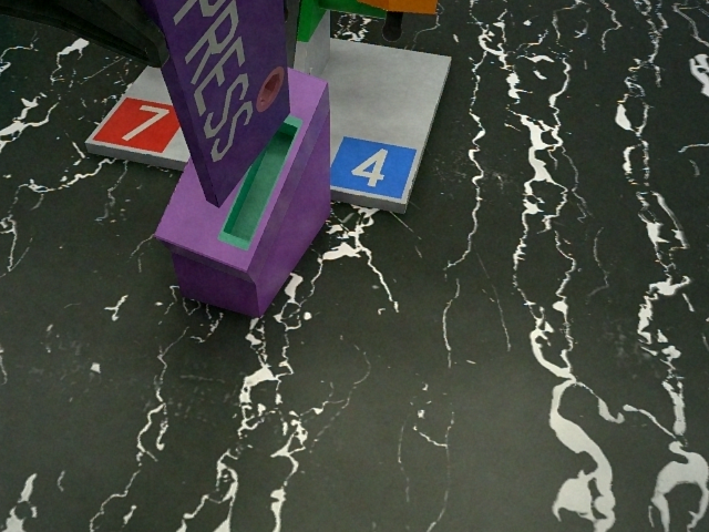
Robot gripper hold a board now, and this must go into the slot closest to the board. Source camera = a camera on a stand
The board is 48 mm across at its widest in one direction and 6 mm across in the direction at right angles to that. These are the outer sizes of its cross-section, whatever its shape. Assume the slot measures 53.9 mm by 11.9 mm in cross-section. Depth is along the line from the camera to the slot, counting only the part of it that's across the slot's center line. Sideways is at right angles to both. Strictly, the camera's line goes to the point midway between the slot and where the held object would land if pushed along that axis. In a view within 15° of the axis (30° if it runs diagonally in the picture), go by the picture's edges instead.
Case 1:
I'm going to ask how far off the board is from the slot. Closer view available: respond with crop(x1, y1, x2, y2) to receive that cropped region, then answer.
crop(70, 0, 460, 390)
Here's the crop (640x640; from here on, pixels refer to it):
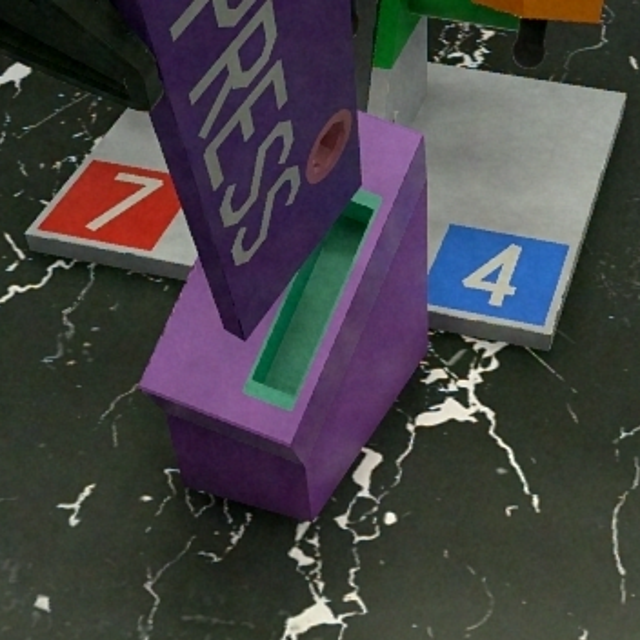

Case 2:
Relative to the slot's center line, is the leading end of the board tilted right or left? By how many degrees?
5 deg left

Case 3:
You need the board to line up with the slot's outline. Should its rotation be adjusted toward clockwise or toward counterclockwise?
It should be adjusted toward counterclockwise.

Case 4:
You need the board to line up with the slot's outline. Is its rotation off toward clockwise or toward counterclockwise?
It's off toward clockwise.

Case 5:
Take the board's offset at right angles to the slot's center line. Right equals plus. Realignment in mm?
1 mm

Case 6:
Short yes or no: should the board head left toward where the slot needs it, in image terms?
No

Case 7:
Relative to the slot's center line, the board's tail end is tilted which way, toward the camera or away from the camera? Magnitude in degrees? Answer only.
6 deg away

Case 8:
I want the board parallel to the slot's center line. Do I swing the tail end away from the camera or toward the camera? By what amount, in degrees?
6 deg toward

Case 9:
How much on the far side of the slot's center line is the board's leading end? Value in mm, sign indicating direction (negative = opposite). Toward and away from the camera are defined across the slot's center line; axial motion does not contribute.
-2

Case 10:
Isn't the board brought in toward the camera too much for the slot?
Yes

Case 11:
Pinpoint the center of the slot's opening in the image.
(313, 293)

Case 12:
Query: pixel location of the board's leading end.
(294, 255)

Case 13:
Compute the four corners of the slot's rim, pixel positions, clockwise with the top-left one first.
(332, 193), (374, 209), (294, 396), (250, 379)

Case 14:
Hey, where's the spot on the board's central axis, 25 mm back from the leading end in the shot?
(284, 198)

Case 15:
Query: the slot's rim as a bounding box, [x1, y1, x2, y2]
[250, 193, 374, 396]

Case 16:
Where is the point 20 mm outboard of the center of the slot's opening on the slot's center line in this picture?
(303, 267)

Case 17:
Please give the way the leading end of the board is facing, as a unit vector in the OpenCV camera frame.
[-0.05, 0.33, 0.94]

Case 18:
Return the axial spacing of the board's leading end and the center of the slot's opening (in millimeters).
34

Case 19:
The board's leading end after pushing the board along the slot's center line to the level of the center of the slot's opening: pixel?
(313, 300)
